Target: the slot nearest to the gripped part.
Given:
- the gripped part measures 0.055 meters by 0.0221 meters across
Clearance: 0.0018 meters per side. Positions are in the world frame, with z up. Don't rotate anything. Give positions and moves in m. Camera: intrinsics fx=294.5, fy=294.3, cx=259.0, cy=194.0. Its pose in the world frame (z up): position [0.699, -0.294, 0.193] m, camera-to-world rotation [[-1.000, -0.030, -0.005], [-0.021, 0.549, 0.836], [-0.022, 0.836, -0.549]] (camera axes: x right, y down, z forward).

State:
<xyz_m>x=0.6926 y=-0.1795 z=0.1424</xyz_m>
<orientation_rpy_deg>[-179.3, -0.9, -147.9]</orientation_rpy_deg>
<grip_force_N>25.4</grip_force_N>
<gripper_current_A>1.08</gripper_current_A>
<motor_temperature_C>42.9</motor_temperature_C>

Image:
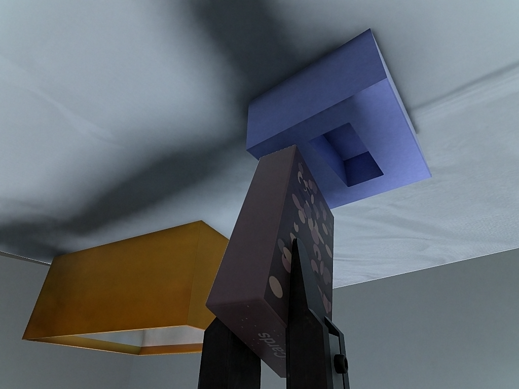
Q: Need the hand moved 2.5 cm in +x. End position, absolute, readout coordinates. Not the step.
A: x=0.7176 y=-0.1795 z=0.1424
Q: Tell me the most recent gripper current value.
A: 1.08 A
